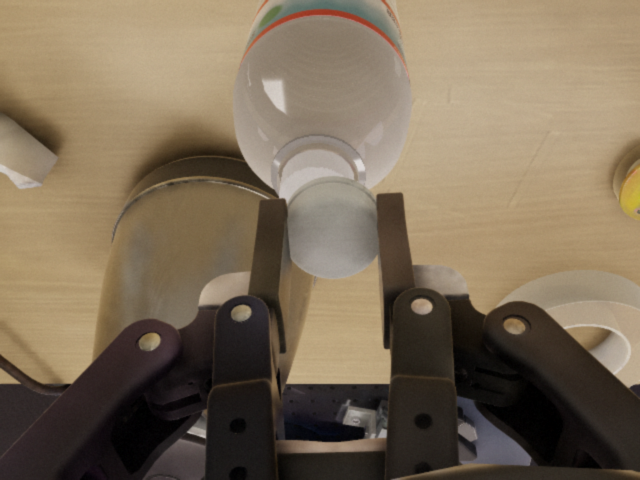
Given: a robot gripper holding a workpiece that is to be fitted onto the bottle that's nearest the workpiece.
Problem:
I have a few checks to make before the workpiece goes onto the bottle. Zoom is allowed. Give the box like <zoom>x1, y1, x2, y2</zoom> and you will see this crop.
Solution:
<zoom>240, 110, 440, 310</zoom>
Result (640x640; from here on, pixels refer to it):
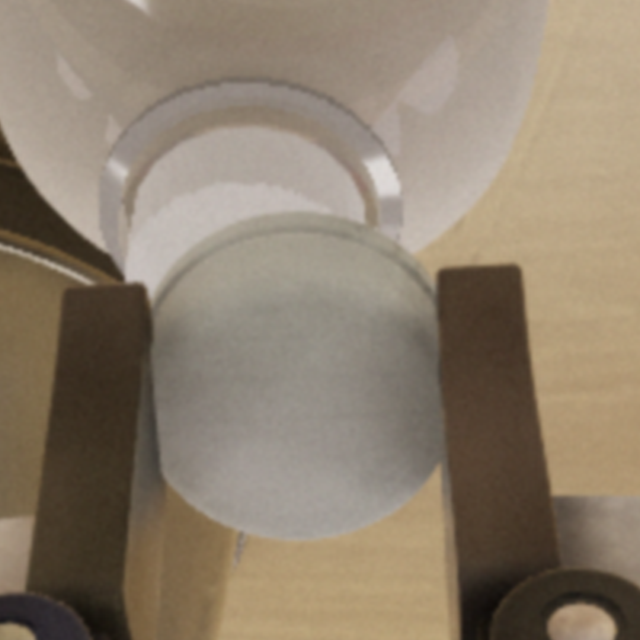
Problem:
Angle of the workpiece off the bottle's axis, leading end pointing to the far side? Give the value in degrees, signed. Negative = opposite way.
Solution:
+9
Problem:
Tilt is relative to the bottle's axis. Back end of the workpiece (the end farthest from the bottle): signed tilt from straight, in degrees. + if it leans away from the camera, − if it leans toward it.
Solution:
-9°
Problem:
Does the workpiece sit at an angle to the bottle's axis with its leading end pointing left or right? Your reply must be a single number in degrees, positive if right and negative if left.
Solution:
0
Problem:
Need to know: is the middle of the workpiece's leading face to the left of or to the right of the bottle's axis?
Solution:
Right
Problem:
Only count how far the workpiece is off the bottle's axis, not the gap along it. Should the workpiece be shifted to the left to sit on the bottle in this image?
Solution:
Yes
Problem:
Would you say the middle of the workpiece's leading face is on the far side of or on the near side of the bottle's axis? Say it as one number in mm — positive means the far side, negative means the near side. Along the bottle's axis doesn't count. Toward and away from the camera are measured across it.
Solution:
+2.8
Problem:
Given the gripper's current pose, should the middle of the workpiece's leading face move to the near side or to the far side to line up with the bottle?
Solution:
Near side
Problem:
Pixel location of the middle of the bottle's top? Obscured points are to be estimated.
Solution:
(245, 283)
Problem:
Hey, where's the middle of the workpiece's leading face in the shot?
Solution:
(297, 350)
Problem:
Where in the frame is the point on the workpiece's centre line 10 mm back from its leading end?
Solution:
(296, 409)
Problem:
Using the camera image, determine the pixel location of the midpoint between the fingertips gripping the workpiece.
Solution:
(297, 371)
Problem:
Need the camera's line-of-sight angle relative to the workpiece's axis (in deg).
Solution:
30°
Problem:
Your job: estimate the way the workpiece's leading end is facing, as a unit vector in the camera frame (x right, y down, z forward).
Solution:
[0.02, -0.54, 0.84]
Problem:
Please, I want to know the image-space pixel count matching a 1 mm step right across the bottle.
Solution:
10.9
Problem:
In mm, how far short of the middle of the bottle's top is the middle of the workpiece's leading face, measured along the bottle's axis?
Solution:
5.8 mm
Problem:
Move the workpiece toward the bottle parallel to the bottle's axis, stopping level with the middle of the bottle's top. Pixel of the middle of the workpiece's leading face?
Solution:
(298, 310)
